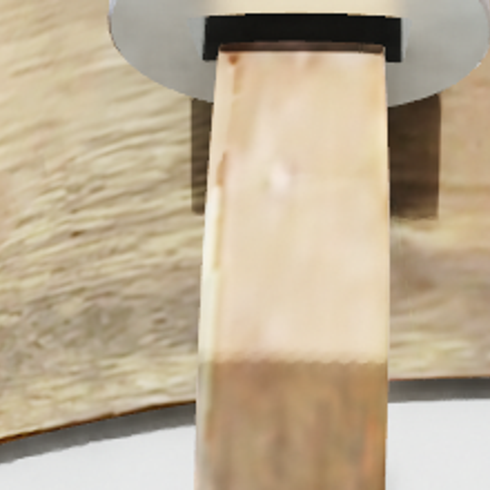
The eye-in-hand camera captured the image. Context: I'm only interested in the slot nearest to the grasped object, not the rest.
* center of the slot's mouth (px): (299, 36)
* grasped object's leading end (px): (301, 52)
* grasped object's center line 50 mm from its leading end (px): (292, 391)
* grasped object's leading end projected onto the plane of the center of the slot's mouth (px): (301, 50)

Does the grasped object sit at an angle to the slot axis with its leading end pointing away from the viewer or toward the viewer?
away

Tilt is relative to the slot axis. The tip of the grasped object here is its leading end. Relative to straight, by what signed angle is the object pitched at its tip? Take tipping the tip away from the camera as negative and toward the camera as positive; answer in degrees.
-8°

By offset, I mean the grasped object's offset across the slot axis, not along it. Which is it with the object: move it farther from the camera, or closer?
Move it closer to the camera, 3.6 mm.

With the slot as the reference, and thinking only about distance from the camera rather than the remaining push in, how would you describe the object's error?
Further from the camera than the target
